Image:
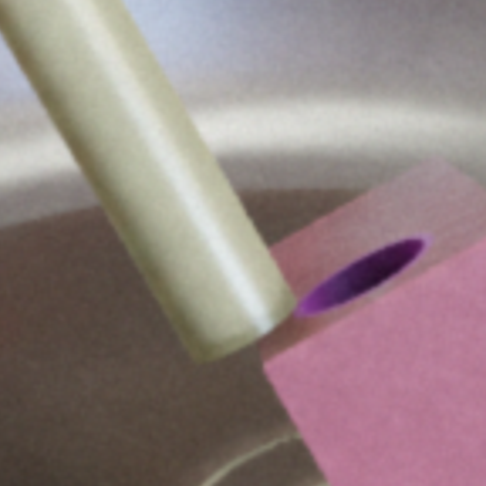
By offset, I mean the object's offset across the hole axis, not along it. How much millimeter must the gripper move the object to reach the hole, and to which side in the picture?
11 mm to the right
